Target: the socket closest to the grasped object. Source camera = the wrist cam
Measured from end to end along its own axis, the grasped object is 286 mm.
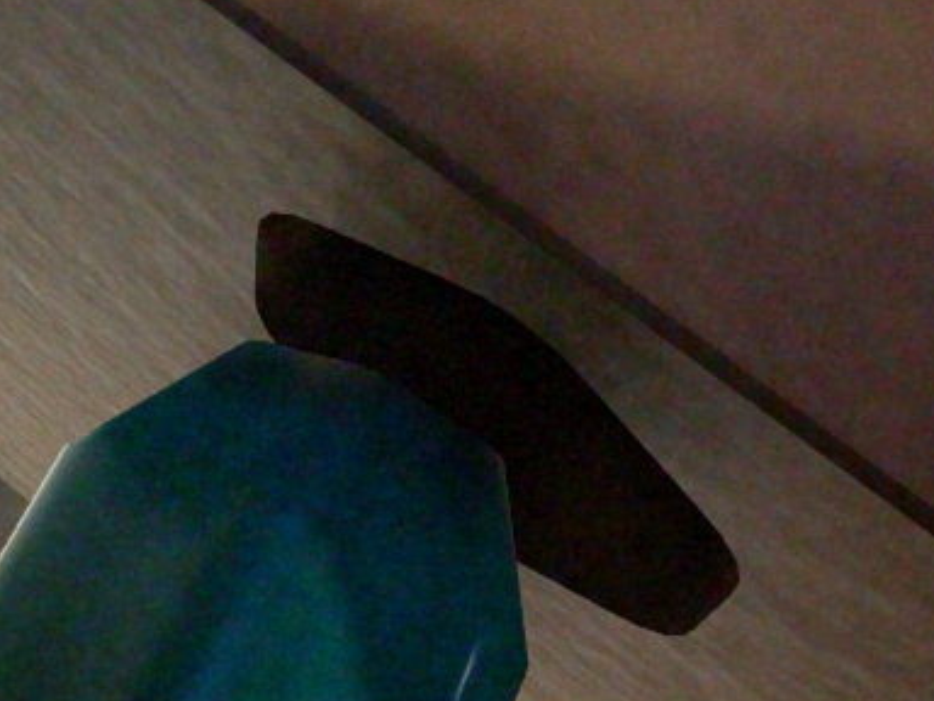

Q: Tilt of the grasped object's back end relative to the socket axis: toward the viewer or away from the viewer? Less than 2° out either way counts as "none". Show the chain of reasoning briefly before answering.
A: If it were straight, the grasped object would be seen about 73° from end-on
It's seen about 73° from end-on
Its back end leans 73 - 73 = 0°
Final answer: none

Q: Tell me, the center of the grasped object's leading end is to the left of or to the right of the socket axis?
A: left
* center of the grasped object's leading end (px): (380, 399)
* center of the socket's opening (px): (477, 434)
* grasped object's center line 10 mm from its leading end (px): (269, 624)
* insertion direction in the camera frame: [0.59, -0.68, 0.43]
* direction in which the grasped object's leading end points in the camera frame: [0.40, -0.81, 0.42]
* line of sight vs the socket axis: 71°
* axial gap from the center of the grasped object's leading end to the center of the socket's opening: 1.6 mm
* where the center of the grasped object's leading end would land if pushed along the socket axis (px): (403, 371)
